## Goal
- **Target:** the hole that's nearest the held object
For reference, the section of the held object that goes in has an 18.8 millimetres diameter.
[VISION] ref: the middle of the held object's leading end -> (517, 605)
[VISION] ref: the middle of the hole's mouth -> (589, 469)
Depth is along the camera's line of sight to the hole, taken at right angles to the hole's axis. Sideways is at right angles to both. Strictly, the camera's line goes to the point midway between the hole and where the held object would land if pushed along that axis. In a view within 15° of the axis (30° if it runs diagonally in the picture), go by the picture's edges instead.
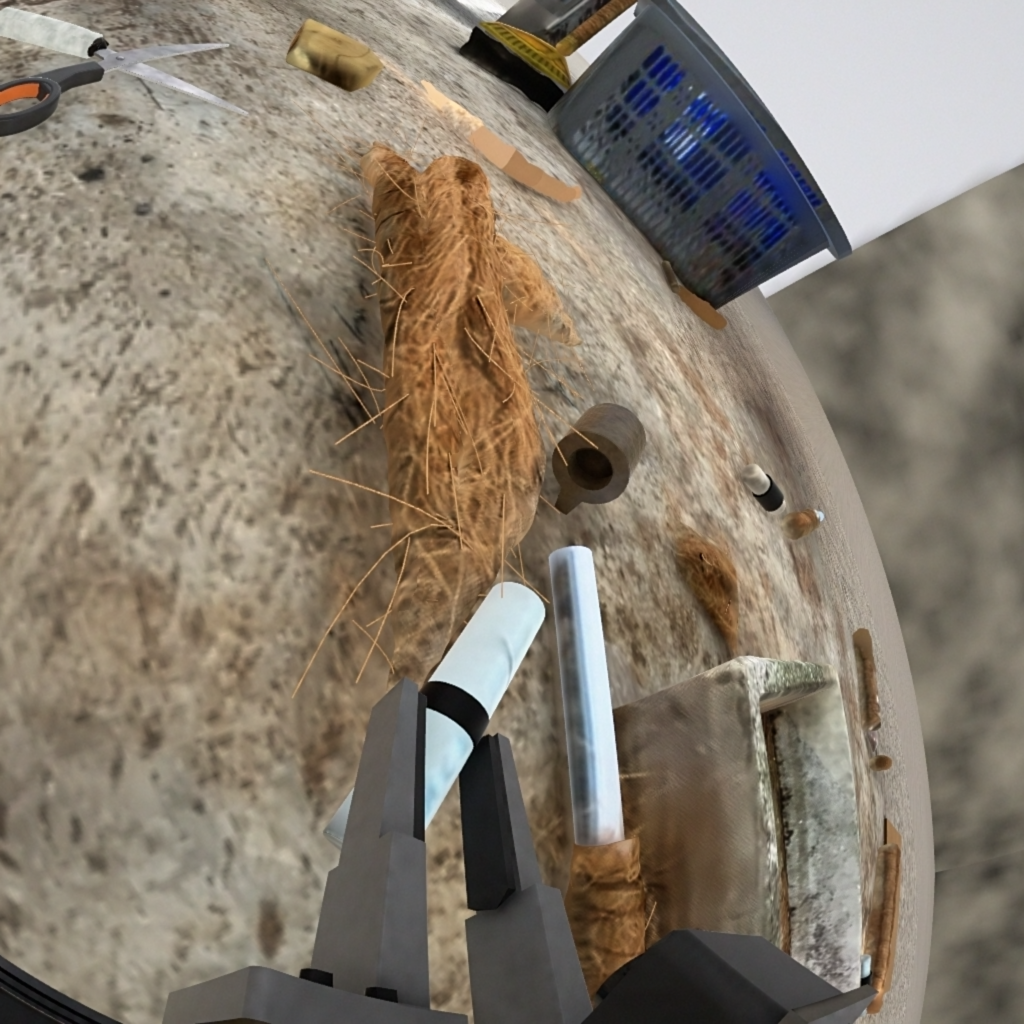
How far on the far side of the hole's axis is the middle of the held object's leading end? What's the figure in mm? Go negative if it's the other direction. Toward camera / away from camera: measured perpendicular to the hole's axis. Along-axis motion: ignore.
2.0
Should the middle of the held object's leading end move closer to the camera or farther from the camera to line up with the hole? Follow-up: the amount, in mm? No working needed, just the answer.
Closer, 2.0 mm
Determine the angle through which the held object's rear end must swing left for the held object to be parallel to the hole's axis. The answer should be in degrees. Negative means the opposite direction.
1
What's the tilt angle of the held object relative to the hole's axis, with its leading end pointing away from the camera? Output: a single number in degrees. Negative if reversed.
1
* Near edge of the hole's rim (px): (600, 451)
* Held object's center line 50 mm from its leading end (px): (440, 728)
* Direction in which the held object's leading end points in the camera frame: [0.39, -0.51, 0.77]
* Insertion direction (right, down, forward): [0.41, -0.51, 0.75]
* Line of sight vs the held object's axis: 48°
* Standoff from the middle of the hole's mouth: 86.5 mm
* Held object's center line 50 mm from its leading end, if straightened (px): (436, 727)
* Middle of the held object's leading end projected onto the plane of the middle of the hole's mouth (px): (596, 478)
